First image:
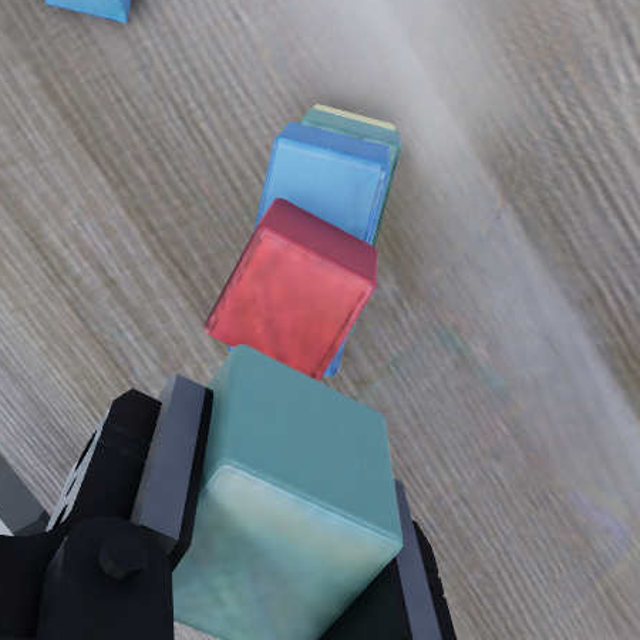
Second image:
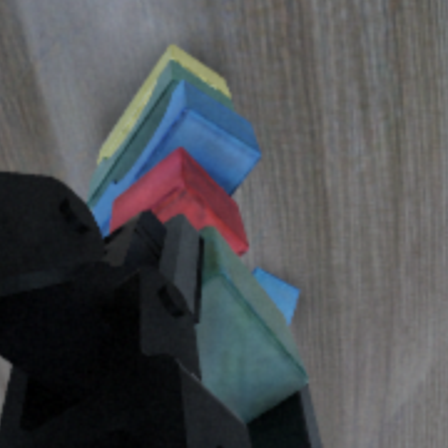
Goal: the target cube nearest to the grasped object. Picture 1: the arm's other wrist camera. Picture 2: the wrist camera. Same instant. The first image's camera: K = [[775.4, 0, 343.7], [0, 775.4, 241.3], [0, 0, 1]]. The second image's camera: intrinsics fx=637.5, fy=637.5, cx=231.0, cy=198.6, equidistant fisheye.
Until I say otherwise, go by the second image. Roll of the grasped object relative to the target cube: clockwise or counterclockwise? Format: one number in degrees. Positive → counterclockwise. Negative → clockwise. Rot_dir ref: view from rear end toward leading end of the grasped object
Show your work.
Across its leading end, its midline runs from (140, 346) to (250, 270)
Matched to the target cube, that would run from (144, 350) to (246, 266)
So it's rolled about 5° clockwise
Answer: -5

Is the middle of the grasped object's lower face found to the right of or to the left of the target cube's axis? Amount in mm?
right, 2.2 mm

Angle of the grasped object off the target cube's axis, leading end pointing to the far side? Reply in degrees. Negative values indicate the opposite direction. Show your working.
If it were straight, the grasped object would be seen about 36° from end-on
It's seen about 25° from end-on
Its rear end leans 36 - 25 = 11° to the near side, so its leading end points to the far side
Answer: 11

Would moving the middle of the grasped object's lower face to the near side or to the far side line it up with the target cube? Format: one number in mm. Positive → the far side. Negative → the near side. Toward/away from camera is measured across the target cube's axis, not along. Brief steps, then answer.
The second image: leading end at (194, 309), target cube at (179, 249)
The first image: leading end at (268, 438), target cube at (288, 309)
Let g be the gap along the axis, d the offset away from the second image's camera, and s the offset to the right in the second image
s ≈ 2.2 mm
In the second image it looks 13.6 mm out along the axis: 0.51 g + 0.86 d - 0.01 s = 13.6
In the first image it looks 22.0 mm out along the axis: 0.37 g - 0.66 d + 0.65 s = 22.0
Solving: g = 40.7 mm, d = -8.3 mm
Answer: 8.3

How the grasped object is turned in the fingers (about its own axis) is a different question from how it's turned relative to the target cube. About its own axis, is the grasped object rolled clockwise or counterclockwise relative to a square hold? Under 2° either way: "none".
none
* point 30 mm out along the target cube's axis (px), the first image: (267, 366)
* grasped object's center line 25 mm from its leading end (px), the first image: (258, 552)
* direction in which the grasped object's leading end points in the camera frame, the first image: [-0.03, -0.43, 0.90]
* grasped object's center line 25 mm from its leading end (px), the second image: (201, 365)
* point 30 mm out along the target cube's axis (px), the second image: (185, 312)
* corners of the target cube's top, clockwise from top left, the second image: (106, 247), (185, 183), (251, 251), (174, 308)
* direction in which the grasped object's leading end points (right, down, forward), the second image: [-0.10, -0.26, 0.96]
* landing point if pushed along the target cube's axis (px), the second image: (184, 222)
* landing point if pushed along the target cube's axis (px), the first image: (296, 345)

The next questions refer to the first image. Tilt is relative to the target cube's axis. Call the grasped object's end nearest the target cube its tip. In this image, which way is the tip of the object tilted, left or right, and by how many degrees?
Left, 8 degrees
